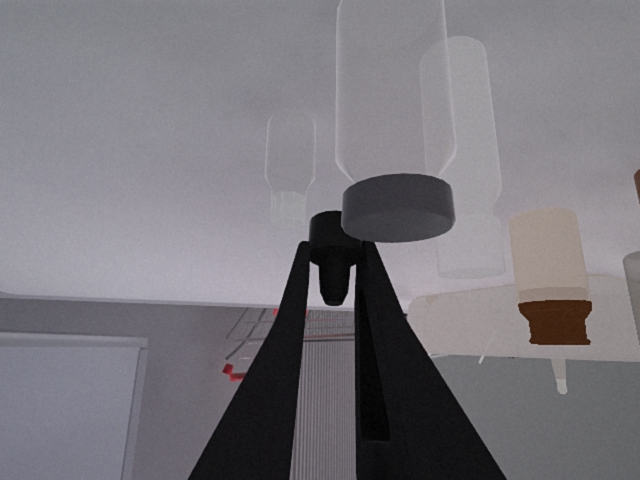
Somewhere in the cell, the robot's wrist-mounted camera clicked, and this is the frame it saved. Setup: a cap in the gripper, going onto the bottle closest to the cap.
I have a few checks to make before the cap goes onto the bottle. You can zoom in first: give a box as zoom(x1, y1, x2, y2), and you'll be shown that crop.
zoom(230, 150, 440, 360)
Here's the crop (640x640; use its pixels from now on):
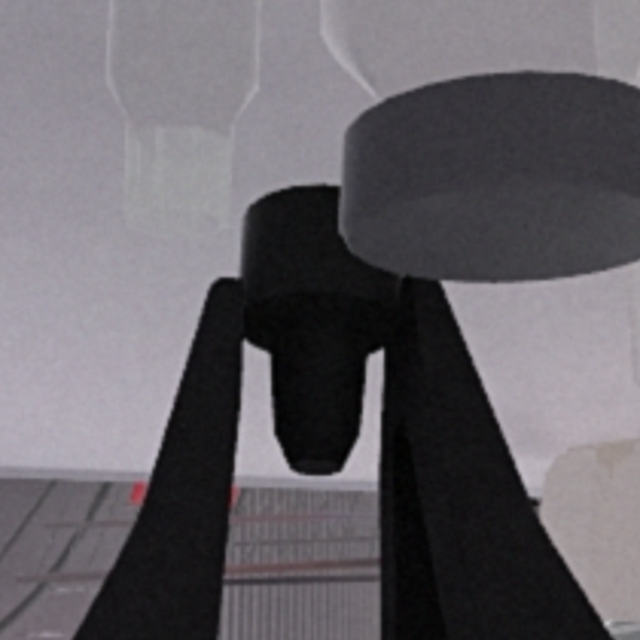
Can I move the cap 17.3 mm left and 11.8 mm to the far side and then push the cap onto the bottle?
Not yet. Tilt the cap's back end 12 degrees to the far side, pivoting on its leading end. Then make that move, and push it straight on.
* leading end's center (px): [321, 225]
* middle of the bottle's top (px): [177, 222]
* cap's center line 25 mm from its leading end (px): [319, 430]
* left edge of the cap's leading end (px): [241, 222]
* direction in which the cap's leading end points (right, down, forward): [0.02, -0.89, 0.46]
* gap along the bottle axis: 3.6 mm
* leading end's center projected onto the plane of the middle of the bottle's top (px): [321, 195]
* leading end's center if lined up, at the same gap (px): [176, 250]
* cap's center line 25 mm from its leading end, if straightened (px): [319, 441]
